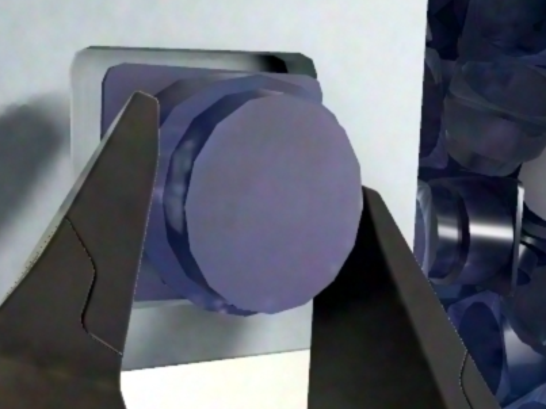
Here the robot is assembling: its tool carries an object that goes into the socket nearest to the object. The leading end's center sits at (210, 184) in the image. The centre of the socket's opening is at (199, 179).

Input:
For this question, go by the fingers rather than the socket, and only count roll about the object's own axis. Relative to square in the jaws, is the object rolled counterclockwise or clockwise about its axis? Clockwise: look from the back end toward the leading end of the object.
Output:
Counterclockwise

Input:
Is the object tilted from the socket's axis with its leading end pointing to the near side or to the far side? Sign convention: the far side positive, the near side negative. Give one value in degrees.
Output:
-1

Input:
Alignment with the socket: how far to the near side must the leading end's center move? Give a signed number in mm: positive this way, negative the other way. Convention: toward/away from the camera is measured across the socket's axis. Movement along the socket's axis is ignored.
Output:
2.1

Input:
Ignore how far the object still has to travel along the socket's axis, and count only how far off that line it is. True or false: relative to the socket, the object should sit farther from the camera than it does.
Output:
False

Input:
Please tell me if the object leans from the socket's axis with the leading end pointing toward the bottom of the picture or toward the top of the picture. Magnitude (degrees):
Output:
Down, 1 degree

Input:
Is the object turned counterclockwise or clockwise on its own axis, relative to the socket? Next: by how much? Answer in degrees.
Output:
Clockwise, 2 degrees

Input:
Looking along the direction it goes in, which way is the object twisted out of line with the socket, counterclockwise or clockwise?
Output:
It's twisted 2° clockwise out of line.

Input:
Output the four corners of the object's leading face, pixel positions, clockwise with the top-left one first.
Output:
(102, 61), (318, 76), (304, 290), (96, 300)

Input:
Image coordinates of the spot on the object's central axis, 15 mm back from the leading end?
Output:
(242, 194)

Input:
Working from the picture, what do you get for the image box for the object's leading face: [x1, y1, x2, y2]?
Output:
[96, 61, 318, 300]

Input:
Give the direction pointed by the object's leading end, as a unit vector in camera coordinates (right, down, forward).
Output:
[-0.37, -0.15, 0.92]

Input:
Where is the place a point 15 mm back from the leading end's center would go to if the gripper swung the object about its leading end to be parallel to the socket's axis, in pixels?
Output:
(241, 195)

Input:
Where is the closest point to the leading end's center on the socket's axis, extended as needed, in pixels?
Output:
(201, 180)

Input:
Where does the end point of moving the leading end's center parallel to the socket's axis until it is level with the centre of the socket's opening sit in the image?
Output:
(209, 184)
